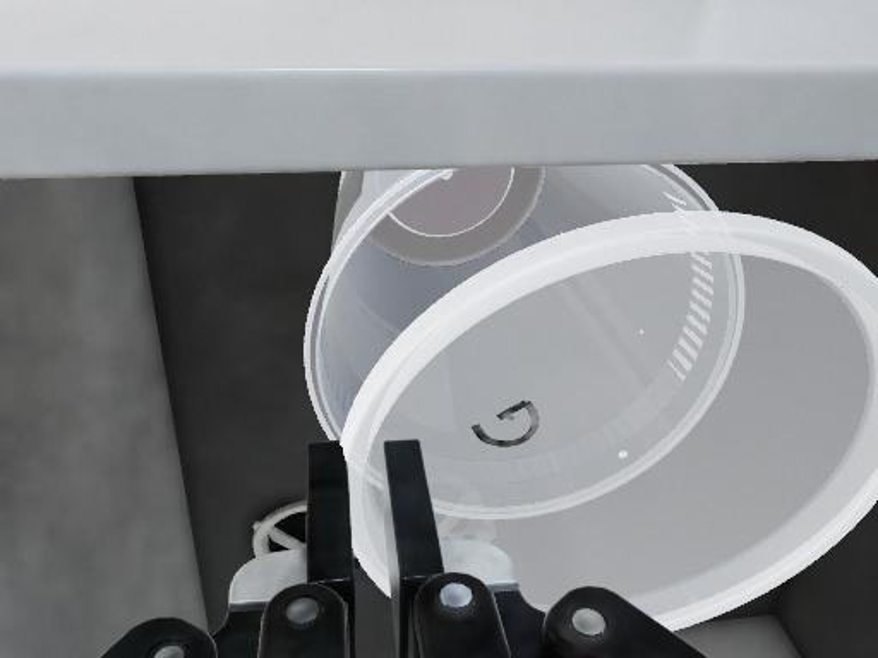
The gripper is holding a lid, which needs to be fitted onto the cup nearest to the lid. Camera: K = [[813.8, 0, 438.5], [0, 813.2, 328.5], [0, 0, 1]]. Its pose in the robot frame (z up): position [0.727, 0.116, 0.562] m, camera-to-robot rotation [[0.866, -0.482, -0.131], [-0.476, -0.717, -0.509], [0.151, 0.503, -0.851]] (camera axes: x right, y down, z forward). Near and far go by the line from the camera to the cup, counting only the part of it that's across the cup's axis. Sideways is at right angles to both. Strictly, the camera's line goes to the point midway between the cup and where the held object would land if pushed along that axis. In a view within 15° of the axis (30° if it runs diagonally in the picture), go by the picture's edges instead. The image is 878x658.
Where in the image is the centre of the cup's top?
(531, 353)
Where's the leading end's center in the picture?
(622, 452)
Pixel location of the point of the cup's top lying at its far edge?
(605, 496)
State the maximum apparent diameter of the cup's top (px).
455 px
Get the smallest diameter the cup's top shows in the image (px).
372 px
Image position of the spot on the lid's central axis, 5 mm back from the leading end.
(630, 469)
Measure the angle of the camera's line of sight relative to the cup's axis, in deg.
36°
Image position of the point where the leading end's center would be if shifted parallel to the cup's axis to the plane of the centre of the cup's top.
(560, 337)
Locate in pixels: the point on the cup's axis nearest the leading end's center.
(585, 470)
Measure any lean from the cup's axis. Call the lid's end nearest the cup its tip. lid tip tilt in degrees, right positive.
3
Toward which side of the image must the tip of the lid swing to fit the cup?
Left
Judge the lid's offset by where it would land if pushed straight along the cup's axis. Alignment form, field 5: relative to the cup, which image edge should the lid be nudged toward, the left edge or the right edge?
Left edge
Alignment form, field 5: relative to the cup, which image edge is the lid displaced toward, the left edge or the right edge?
Right edge
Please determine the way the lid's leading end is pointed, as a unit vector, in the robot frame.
[0.06, 0.08, -0.99]
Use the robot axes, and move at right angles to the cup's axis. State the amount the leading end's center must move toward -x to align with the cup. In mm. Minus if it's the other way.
8.5
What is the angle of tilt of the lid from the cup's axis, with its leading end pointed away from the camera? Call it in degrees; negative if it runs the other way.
-5
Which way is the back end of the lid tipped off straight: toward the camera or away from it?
The back end is tipped away from the camera.
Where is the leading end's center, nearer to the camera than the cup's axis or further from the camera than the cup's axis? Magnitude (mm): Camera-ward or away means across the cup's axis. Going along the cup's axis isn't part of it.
nearer, 0.4 mm
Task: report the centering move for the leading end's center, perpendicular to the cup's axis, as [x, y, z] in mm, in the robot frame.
[-8.5, 0.0, 0.0]
